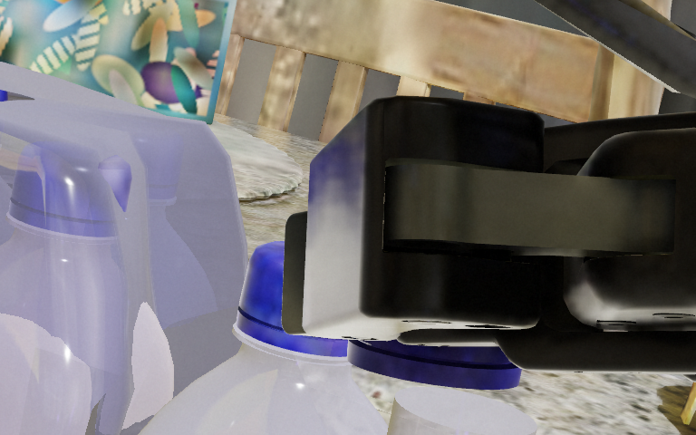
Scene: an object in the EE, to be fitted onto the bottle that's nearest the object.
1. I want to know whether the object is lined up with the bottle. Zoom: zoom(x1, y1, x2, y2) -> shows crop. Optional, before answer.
zoom(230, 55, 610, 435)
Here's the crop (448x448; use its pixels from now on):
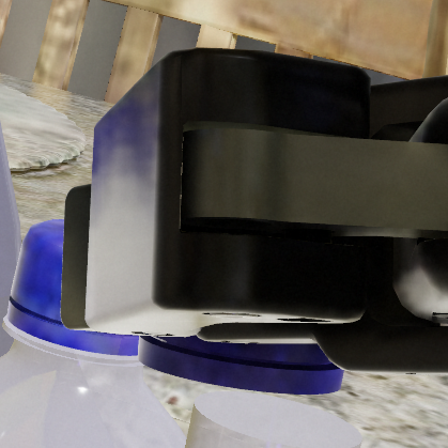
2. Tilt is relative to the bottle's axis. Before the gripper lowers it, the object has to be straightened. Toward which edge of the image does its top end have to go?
Right
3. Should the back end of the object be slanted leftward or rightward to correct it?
It should be slanted rightward.
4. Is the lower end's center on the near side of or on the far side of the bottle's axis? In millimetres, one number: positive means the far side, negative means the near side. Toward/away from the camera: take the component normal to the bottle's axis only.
-5.1
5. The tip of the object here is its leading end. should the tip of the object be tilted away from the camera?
yes
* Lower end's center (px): (238, 372)
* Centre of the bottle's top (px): (278, 418)
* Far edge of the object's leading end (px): (244, 358)
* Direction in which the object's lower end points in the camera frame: [-0.15, 0.99, 0.08]
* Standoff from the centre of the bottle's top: 6.8 mm
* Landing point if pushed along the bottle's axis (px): (228, 416)
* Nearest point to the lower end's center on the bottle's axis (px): (288, 376)
